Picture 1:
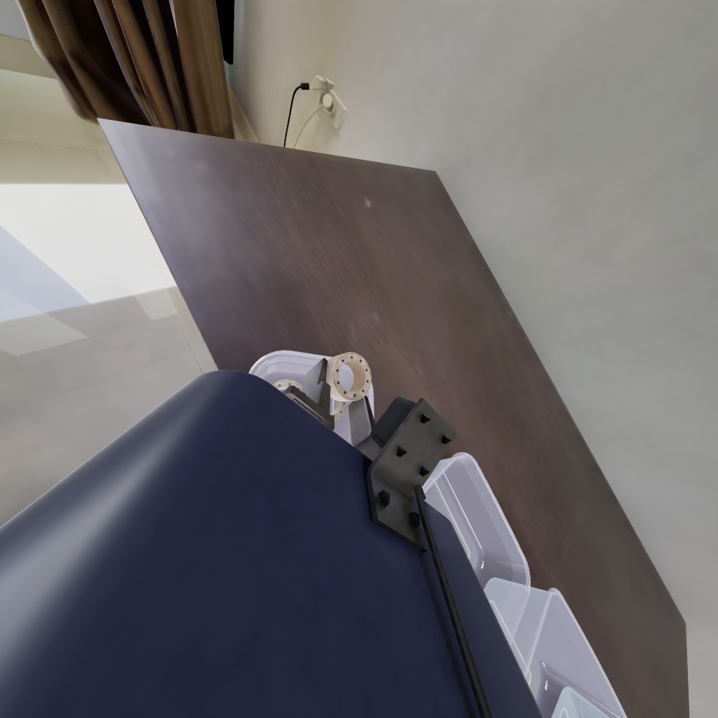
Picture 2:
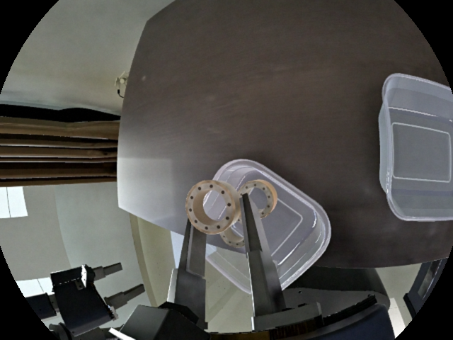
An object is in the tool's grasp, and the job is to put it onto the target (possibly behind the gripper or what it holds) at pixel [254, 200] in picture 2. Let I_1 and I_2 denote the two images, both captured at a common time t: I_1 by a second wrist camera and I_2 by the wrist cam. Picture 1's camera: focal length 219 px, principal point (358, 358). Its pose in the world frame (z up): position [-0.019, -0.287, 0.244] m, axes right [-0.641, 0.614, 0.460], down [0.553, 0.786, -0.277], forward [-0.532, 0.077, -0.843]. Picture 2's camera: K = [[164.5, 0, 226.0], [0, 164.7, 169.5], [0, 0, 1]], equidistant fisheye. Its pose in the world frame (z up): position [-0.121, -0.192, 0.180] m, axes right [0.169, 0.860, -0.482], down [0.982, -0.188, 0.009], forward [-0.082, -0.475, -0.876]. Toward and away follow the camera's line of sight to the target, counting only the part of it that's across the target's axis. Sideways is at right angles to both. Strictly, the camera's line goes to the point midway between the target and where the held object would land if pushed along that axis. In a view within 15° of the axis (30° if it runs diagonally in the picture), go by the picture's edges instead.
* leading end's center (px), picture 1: (341, 378)
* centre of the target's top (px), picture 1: (330, 401)
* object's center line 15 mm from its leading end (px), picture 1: (351, 376)
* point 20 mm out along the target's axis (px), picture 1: (337, 399)
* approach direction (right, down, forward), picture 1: [-0.46, 0.28, 0.84]
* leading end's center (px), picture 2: (217, 205)
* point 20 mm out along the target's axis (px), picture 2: (247, 204)
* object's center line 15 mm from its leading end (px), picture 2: (210, 207)
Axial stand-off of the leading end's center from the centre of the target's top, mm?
Unclear from this far: roughly 34 to 52 mm. A closer look would help.
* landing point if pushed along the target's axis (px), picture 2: (239, 196)
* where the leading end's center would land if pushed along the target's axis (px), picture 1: (325, 386)
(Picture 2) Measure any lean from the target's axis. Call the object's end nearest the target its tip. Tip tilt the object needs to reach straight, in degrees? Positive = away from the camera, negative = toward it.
-11.7°
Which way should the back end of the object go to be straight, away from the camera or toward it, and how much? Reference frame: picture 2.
Away from the camera, 11.7 degrees.
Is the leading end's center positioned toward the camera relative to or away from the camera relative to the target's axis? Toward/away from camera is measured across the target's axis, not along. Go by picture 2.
away
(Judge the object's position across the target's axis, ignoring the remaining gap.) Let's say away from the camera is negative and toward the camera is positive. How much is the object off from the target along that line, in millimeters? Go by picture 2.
-14 mm
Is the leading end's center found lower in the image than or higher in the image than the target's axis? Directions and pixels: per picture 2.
higher
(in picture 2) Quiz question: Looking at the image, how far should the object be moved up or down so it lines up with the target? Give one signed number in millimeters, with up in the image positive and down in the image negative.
-10 mm
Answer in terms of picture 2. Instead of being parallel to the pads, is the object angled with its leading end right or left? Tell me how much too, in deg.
left, 1.2°
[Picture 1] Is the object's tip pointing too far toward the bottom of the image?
No
